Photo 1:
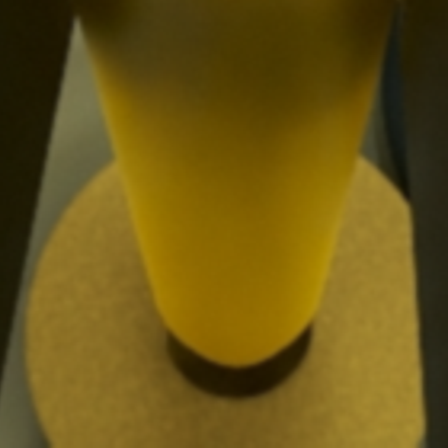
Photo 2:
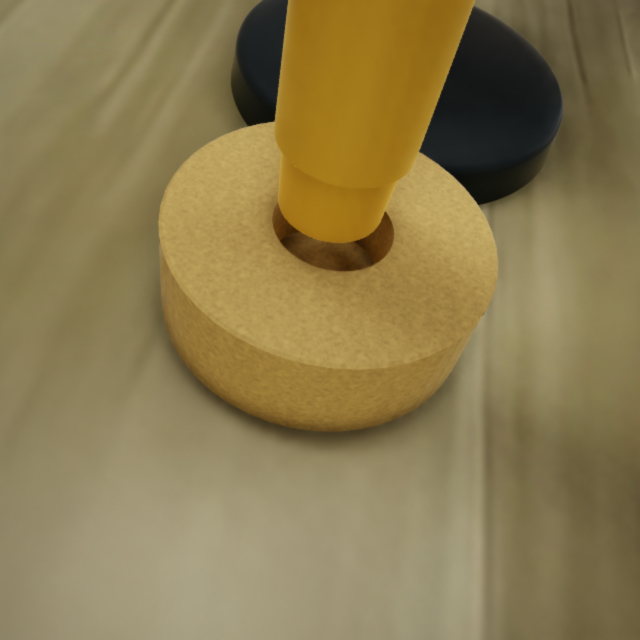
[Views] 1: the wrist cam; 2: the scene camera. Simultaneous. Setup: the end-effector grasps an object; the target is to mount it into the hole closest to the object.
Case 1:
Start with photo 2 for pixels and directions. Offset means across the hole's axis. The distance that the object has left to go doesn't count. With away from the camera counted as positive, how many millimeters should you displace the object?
-1 mm
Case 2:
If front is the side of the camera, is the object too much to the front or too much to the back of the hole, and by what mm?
Too much to the back, 1 mm.
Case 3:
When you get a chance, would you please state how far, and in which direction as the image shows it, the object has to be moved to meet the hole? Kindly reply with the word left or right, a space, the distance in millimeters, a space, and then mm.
right 2 mm
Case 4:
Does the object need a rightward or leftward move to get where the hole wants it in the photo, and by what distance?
Rightward, 2 mm
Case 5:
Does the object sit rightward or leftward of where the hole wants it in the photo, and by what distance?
Leftward, 2 mm
